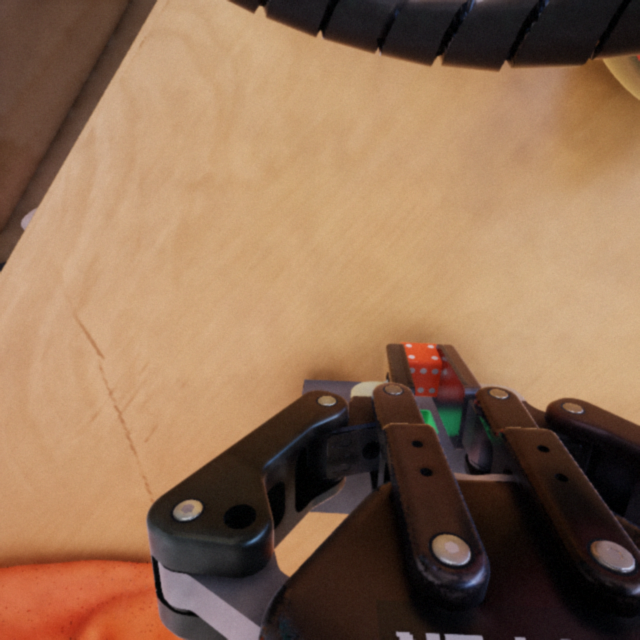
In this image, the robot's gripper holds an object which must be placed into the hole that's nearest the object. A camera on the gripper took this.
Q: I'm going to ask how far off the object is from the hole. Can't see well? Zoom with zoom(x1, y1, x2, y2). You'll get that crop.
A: zoom(330, 360, 470, 500)
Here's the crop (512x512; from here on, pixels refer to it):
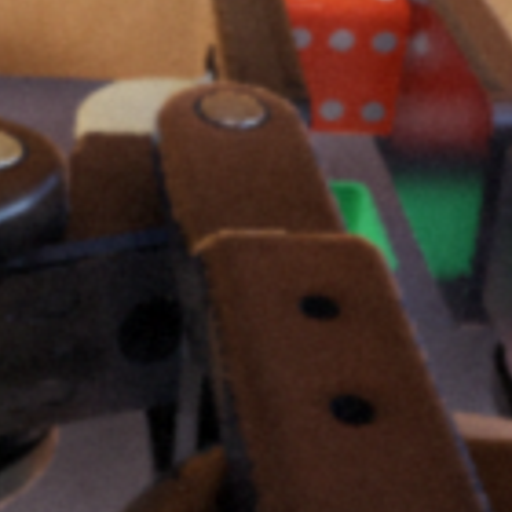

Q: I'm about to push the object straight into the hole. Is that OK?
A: Not yet. Tilt the object's tail end 7.2° to the far side, pivoting on its leading end. Shift the object 4.5 mm to the near side. Then guide it straight in.

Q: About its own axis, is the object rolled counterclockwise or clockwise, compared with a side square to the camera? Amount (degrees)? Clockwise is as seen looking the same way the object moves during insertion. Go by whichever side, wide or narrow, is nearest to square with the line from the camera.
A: Counterclockwise, 12.2°

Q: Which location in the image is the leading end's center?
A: (316, 95)

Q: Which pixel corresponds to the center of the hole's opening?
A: (298, 222)

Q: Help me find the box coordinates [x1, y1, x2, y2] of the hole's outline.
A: [214, 179, 391, 268]

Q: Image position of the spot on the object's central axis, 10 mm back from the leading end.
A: (328, 14)

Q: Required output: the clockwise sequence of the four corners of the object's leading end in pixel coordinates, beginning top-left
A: (236, 52), (377, 58), (404, 142), (251, 135)

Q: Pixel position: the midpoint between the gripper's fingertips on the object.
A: (316, 24)

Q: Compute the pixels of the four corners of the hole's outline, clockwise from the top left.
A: (214, 179), (360, 186), (391, 268), (231, 261)

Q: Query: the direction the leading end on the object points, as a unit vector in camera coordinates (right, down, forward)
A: [-0.02, 0.90, 0.44]

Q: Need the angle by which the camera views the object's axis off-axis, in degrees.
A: 56.3°

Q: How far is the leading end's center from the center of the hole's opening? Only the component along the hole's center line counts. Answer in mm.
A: 12.6 mm

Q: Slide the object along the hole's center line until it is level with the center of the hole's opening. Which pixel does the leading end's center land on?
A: (305, 200)

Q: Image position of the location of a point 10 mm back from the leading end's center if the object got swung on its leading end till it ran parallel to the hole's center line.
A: (326, 8)
